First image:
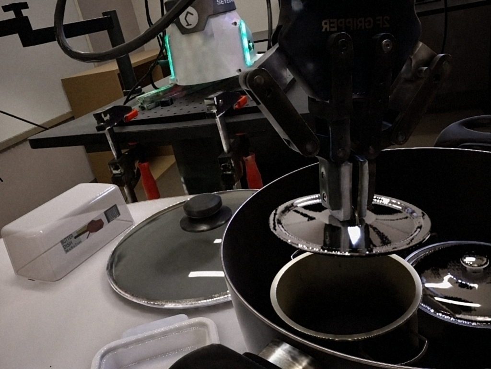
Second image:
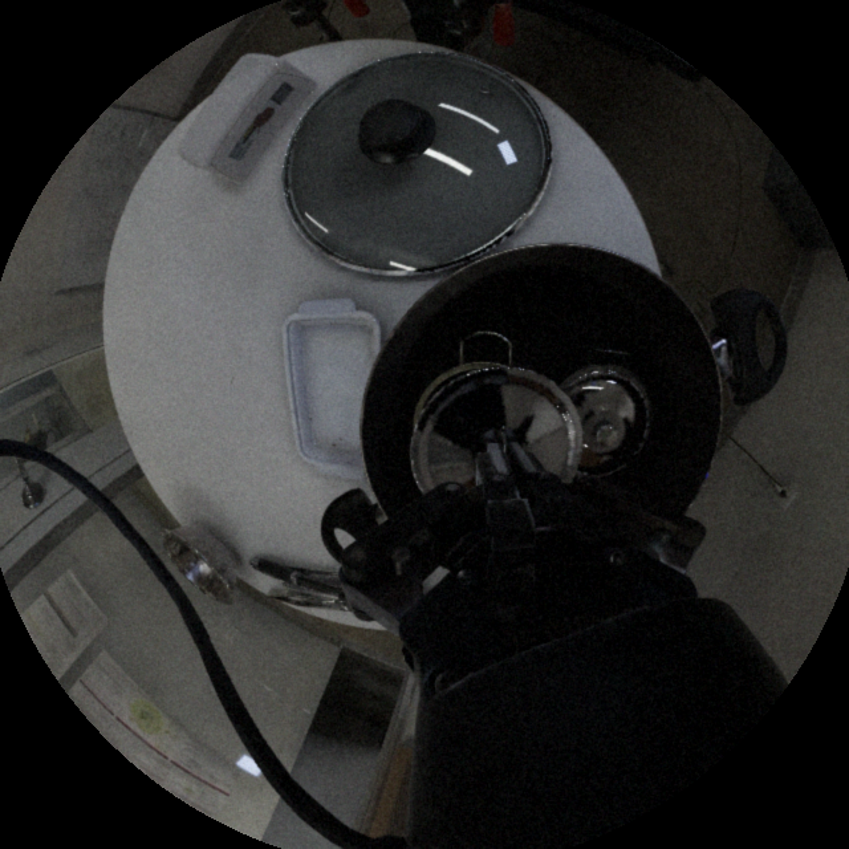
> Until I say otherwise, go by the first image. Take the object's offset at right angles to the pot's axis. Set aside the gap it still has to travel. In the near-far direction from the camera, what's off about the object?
It's too far from the camera.
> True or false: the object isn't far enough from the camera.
False
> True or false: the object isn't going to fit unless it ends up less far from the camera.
True
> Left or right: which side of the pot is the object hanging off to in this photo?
right
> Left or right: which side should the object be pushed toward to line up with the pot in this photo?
left
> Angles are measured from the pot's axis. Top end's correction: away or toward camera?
toward
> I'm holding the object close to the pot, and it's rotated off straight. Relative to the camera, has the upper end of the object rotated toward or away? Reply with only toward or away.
away
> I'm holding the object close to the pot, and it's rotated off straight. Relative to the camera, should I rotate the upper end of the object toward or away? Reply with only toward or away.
toward
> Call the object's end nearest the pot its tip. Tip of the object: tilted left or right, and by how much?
Left by 6°
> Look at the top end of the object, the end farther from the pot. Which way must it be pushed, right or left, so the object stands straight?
Left
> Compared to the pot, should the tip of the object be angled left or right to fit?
Right.
